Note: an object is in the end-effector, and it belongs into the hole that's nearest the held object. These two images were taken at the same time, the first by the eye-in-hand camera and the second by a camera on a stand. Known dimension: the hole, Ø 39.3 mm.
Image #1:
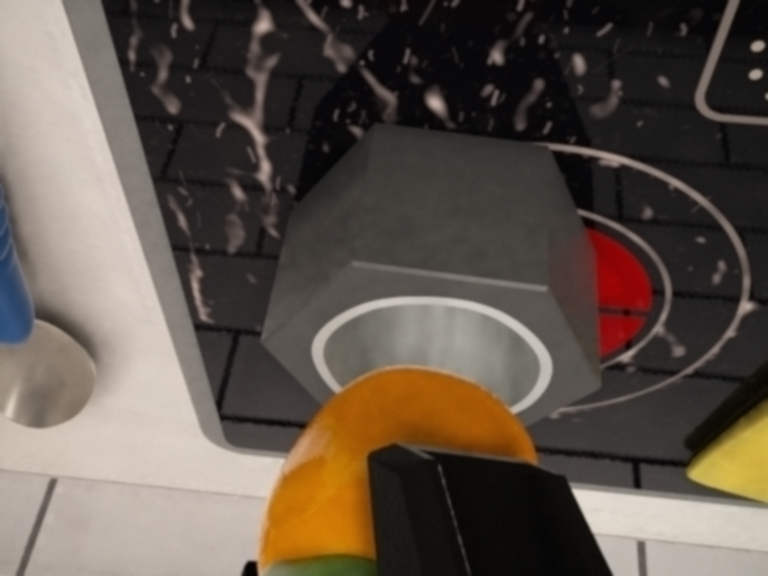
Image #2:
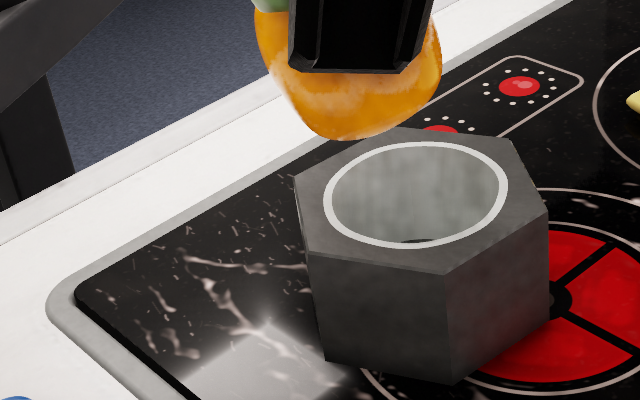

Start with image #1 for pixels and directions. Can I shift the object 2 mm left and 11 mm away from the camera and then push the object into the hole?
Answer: Not yet. Tilt the object's rear end 11° right and 11° away from the camera, pivoting on its leading end. Then make that move, and guide it straight in.
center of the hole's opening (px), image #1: (430, 367)
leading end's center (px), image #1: (435, 427)
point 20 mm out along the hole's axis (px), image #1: (420, 467)
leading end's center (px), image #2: (378, 105)
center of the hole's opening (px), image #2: (414, 191)
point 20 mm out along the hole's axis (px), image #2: (407, 117)
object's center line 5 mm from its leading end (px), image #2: (370, 88)
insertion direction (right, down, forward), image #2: [0.13, 0.82, 0.56]
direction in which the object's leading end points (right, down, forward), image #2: [0.39, 0.77, 0.51]
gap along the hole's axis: 18 mm
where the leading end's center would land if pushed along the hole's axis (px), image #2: (385, 171)
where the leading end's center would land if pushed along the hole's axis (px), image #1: (443, 333)

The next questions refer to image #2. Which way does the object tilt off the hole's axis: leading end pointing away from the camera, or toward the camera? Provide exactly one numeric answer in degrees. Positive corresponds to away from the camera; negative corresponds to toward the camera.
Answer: -1

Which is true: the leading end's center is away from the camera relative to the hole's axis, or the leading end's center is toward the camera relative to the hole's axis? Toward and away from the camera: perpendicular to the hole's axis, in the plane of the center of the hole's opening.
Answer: away

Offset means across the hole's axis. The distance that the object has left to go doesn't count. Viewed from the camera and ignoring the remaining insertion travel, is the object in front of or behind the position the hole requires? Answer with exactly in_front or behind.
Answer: behind
